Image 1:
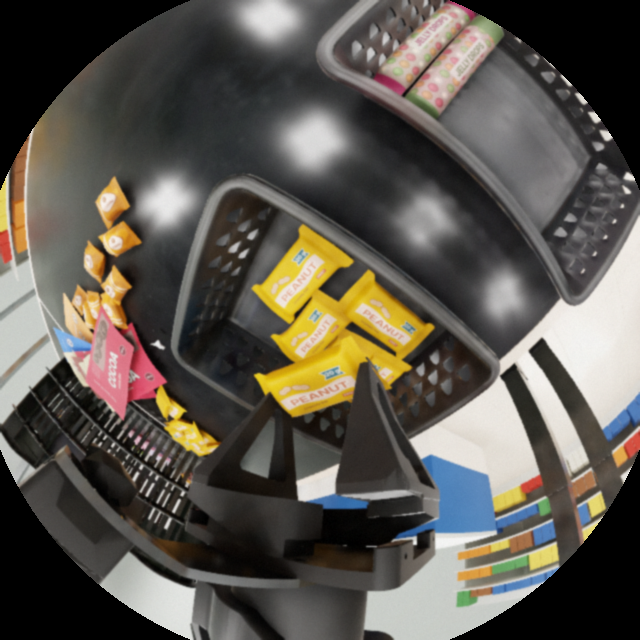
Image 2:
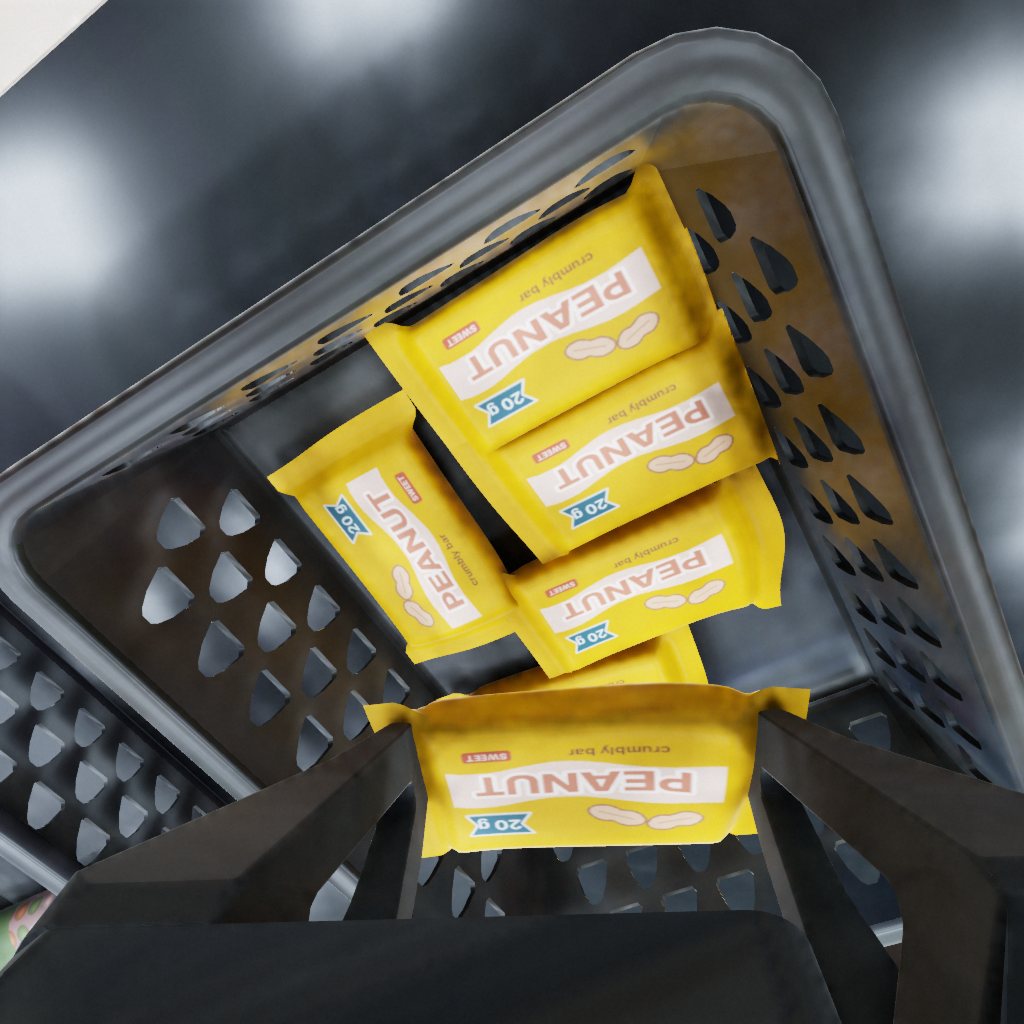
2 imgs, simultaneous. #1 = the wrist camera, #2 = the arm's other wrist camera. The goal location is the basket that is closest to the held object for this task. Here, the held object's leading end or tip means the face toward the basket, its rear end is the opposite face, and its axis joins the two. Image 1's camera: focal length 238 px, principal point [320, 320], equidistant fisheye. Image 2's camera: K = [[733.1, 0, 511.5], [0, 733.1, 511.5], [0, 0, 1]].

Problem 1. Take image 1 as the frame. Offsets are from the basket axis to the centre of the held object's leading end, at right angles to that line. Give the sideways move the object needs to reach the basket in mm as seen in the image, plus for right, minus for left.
-2 mm

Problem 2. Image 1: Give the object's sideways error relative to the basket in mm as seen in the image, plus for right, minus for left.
+2 mm
